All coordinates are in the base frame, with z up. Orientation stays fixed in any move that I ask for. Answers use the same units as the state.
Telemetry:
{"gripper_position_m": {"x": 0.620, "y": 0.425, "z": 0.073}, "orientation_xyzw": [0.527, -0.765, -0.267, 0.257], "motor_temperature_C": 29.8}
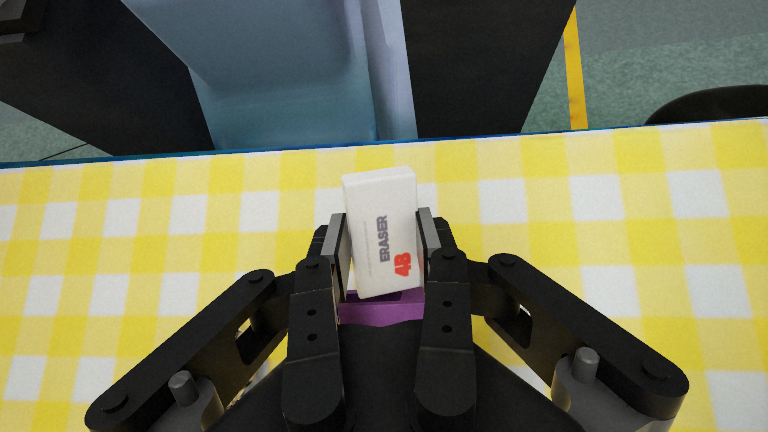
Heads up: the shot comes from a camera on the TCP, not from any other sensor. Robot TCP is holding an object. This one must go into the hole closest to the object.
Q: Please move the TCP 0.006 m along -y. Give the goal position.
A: {"x": 0.620, "y": 0.419, "z": 0.073}

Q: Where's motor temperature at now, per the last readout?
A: 29.8 C
